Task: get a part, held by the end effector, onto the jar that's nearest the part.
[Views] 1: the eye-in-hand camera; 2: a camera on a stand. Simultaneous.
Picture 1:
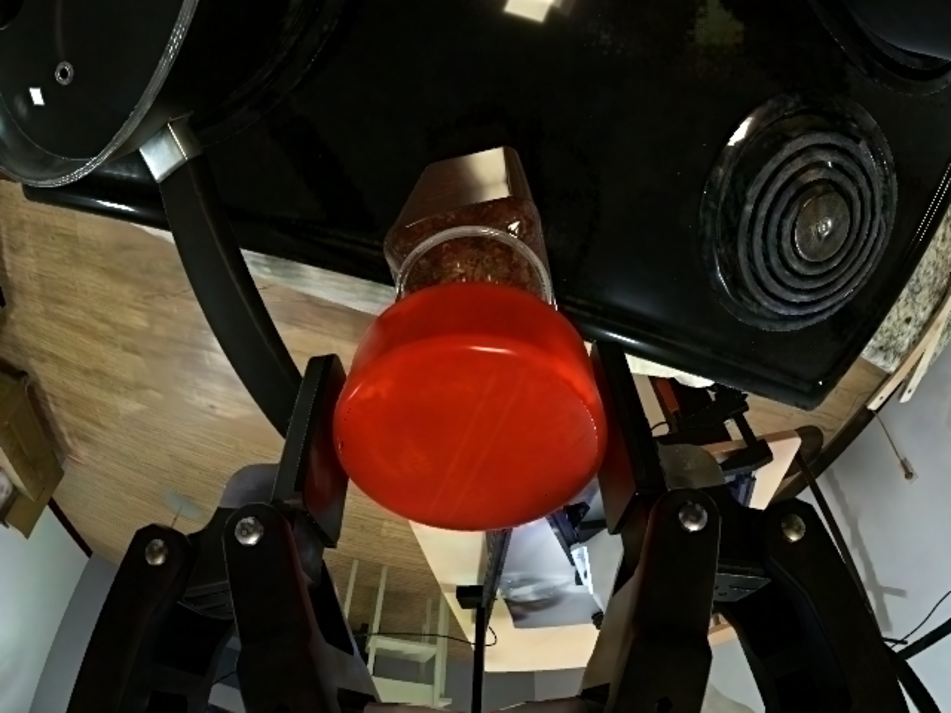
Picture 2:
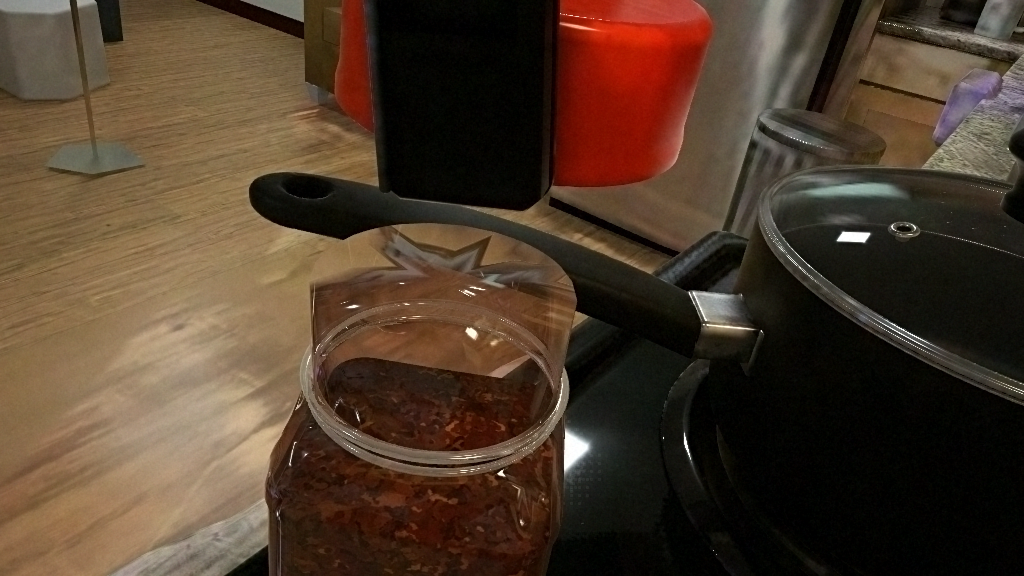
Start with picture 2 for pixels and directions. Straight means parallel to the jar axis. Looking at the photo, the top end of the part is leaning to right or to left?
right
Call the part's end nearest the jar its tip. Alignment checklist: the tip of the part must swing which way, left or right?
right
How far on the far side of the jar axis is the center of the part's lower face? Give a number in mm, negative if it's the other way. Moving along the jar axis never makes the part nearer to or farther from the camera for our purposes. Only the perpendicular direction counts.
-3.9
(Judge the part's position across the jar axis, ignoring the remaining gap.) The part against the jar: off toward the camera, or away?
toward the camera
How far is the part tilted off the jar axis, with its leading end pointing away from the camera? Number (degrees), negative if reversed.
0.9
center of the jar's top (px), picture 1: (470, 334)
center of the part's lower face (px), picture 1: (471, 390)
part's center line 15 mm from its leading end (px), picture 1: (468, 435)
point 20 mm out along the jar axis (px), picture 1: (467, 376)
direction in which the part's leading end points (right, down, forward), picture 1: [0.02, -0.57, 0.82]
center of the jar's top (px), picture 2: (446, 280)
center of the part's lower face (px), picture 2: (509, 114)
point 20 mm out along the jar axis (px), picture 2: (457, 183)
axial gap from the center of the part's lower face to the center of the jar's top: 34.8 mm
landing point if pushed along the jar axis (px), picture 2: (484, 295)
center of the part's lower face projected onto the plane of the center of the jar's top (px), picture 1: (474, 312)
